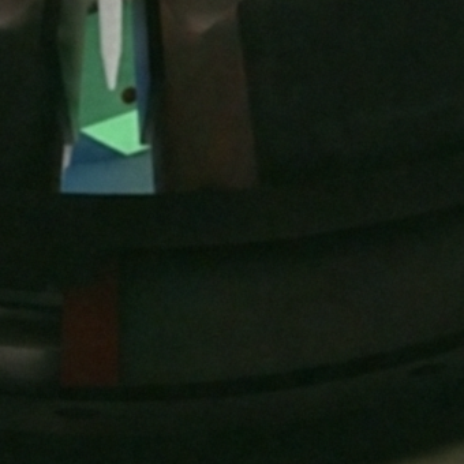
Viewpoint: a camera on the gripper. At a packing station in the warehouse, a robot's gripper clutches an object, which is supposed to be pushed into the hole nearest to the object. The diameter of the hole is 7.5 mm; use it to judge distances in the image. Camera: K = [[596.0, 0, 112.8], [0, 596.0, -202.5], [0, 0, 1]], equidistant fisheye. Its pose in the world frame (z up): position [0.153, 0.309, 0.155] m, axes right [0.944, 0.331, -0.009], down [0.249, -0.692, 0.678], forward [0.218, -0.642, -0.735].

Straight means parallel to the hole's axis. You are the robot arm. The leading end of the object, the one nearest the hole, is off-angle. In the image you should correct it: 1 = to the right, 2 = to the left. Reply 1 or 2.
1
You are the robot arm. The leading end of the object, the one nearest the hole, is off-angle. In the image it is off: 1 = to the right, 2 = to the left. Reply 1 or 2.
2
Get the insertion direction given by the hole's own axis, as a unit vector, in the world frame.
[0.69, -0.73, 0.00]
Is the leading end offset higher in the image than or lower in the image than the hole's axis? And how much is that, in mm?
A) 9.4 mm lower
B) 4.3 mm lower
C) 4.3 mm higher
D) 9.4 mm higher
C
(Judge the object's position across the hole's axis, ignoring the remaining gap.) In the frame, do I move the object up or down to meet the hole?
down
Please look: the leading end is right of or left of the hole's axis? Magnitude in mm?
7.4 mm left
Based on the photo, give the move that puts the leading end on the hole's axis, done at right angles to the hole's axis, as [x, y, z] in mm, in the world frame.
[5.4, 5.1, 4.3]
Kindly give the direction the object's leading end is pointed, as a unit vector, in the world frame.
[0.33, -0.94, -0.01]
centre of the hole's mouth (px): (129, 95)
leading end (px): (111, 86)
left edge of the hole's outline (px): (121, 96)
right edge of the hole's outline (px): (138, 94)
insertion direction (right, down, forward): [0.41, 0.67, 0.62]
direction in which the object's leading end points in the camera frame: [0.00, 0.73, 0.68]
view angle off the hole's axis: 29 degrees
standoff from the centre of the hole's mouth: 2.4 mm
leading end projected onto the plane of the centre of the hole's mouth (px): (113, 88)
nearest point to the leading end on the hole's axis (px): (127, 93)
